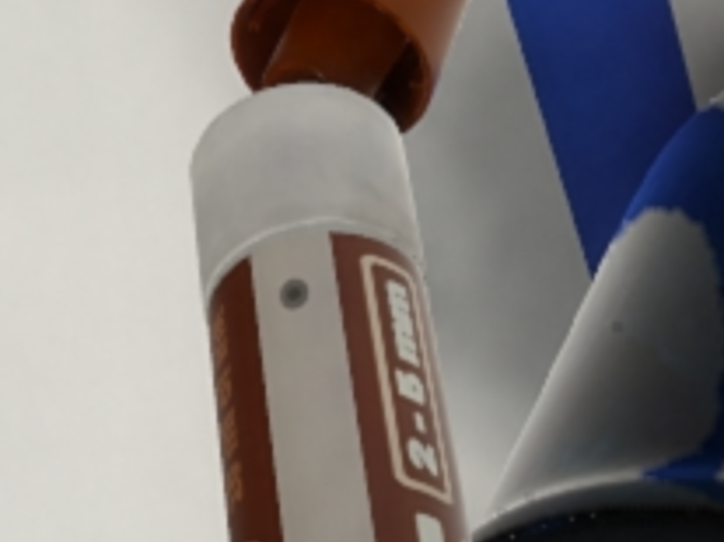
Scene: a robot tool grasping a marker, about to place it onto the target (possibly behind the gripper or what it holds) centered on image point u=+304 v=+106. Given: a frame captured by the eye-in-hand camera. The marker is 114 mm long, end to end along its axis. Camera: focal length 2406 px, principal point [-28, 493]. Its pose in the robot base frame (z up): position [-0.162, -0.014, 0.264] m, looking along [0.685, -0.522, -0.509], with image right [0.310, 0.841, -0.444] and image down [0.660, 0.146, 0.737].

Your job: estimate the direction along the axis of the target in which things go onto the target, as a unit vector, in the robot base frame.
[0.00, 0.00, -1.00]

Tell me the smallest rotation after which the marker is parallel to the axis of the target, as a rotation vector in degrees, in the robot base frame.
[27, -5, 0]

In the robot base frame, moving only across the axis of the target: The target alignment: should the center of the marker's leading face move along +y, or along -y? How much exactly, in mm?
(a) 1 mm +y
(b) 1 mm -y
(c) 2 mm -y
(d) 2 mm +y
c

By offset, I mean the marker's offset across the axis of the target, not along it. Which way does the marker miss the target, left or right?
right

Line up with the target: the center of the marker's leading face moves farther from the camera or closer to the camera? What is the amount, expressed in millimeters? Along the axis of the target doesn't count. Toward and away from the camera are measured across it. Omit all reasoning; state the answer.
1 mm farther

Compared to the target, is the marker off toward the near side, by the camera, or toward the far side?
Toward the near side, 1 mm.

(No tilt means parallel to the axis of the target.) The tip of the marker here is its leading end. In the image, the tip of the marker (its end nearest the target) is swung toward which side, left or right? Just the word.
left

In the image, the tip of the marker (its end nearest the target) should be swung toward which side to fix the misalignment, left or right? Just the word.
right

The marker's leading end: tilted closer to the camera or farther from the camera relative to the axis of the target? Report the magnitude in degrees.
12.0° farther

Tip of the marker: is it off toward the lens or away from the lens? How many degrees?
Away from the lens, 12.0°

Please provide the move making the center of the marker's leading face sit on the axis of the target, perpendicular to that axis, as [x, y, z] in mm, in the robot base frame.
[-0.1, -2.0, 0.0]

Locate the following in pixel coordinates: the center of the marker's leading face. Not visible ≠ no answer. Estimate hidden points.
[296, 162]

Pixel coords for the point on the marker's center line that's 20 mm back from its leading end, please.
[320, 336]

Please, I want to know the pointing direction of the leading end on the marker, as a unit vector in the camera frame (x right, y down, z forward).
[-0.01, -0.77, 0.63]

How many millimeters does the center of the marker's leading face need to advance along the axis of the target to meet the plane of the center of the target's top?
7 mm

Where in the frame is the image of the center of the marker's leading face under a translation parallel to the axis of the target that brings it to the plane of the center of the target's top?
[326, 108]

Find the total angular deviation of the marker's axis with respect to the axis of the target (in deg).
27.3
